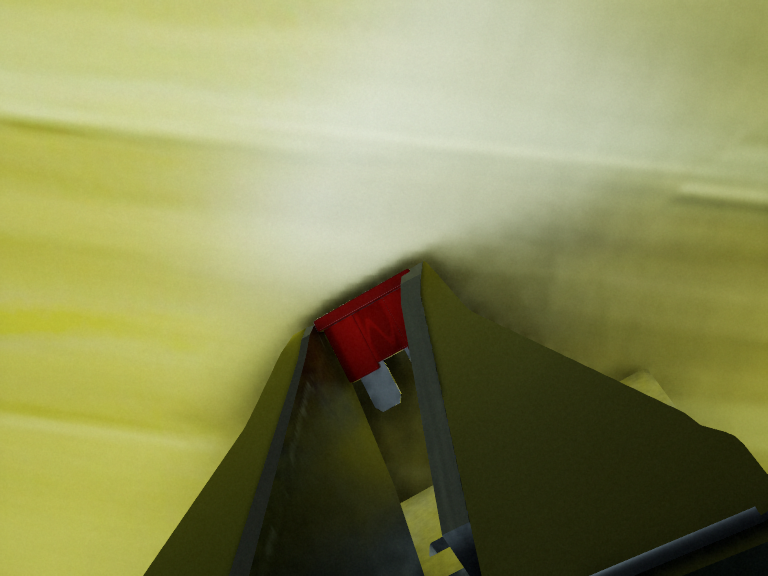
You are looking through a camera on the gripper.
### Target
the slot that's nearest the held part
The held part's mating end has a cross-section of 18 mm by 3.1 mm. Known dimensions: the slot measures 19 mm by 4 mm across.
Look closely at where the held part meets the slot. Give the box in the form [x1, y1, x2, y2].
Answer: [220, 186, 610, 576]
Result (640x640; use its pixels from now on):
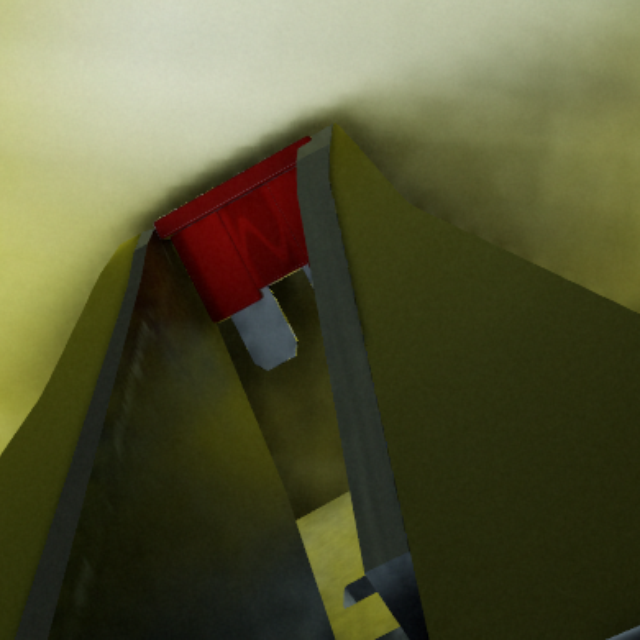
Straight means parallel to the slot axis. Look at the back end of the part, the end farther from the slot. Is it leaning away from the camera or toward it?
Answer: Away
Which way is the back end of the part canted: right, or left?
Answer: It's canted right.
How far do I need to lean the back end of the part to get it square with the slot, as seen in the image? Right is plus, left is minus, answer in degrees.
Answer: -8°
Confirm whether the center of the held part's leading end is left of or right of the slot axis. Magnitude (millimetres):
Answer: Right, 4 mm
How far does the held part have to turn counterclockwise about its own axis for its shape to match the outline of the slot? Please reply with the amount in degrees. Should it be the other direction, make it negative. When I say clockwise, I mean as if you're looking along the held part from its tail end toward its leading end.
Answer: -1
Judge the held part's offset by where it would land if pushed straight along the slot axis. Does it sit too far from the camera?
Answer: Yes.
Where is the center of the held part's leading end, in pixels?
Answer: (320, 343)
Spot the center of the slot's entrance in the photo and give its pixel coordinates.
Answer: (420, 556)
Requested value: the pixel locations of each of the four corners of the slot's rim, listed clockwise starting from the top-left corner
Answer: (343, 586), (498, 503), (502, 525), (343, 609)
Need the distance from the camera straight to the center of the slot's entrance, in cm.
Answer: 13.0 cm
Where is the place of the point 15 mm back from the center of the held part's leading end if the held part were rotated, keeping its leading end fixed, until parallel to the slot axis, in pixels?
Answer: (239, 227)
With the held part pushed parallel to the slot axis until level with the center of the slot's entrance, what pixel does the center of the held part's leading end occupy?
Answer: (439, 513)
